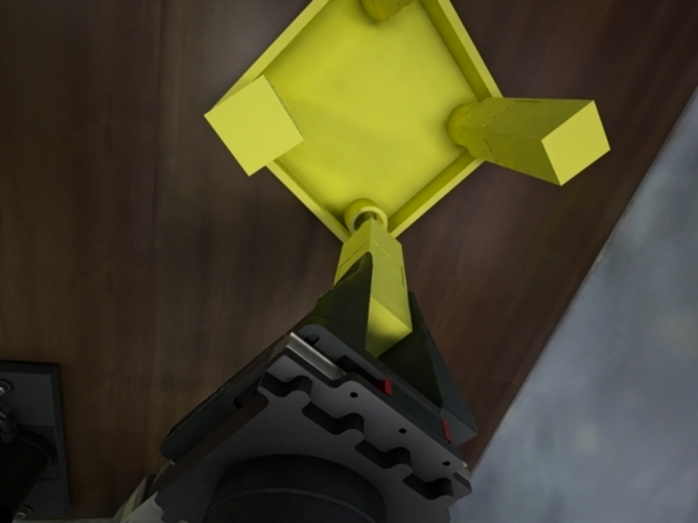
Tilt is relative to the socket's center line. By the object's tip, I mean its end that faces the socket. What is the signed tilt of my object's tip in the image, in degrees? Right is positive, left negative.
15°
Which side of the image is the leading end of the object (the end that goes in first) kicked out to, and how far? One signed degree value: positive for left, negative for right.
-15°
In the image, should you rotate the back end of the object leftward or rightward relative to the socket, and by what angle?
Rightward, 15°
